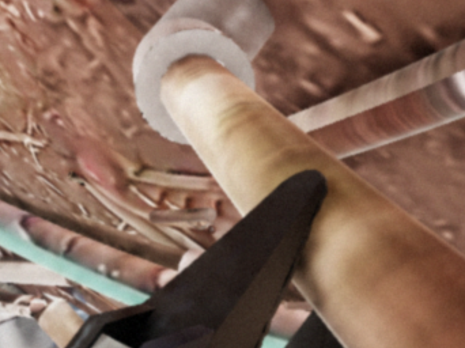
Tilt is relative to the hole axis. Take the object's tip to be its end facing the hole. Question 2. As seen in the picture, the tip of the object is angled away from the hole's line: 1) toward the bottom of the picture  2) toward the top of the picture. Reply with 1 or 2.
2
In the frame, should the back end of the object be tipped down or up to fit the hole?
up
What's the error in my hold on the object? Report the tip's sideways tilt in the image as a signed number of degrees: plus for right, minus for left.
-8°
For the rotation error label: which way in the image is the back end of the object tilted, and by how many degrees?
Right, 8°
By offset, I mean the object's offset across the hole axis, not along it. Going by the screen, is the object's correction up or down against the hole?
The correction is down on the screen.
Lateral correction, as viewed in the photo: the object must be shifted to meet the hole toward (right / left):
Right
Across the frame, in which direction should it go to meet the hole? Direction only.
right
